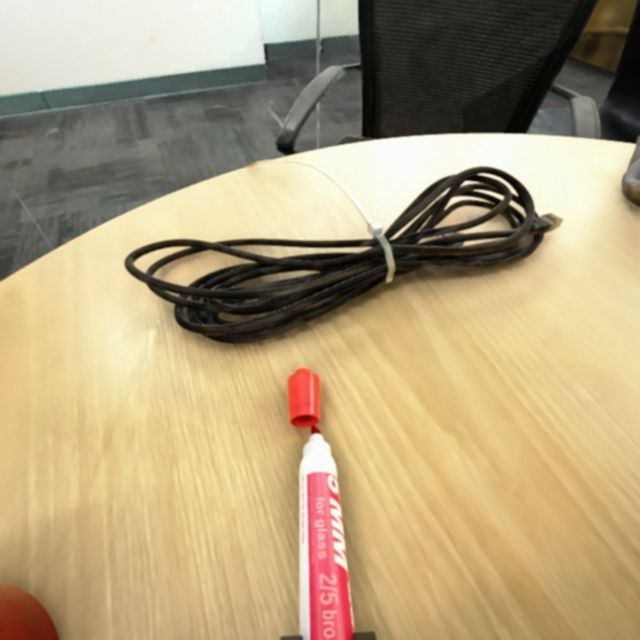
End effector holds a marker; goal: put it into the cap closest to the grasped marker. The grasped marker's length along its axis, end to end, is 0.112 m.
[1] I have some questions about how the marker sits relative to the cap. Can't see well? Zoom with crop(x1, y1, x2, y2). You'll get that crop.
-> crop(250, 390, 370, 510)
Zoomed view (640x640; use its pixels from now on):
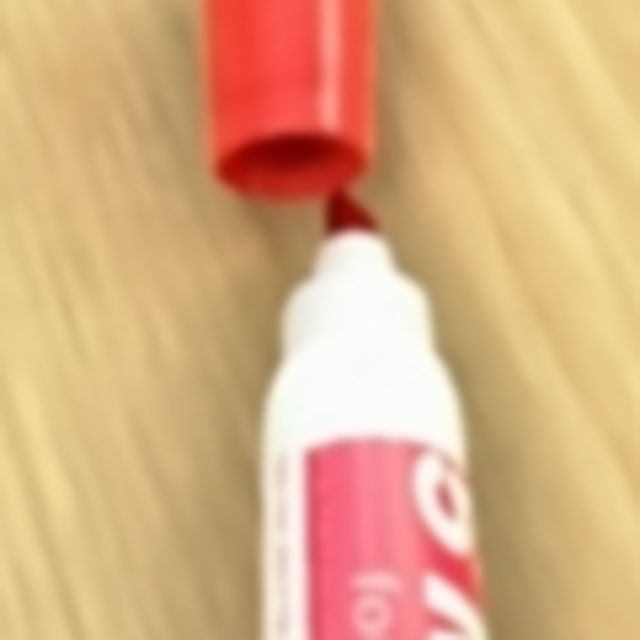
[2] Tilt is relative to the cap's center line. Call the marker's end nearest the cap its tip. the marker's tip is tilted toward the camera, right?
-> no
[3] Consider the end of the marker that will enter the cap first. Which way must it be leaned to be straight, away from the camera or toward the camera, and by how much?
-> Toward the camera, 16°
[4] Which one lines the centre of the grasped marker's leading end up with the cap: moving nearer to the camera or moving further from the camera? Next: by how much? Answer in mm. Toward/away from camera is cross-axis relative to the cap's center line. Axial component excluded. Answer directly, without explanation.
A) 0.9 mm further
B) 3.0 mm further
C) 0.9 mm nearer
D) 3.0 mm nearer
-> D
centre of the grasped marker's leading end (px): (342, 198)
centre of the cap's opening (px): (290, 166)
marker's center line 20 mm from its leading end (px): (352, 380)
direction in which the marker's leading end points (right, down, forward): [-0.05, -0.54, 0.84]
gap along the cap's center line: 1.9 mm
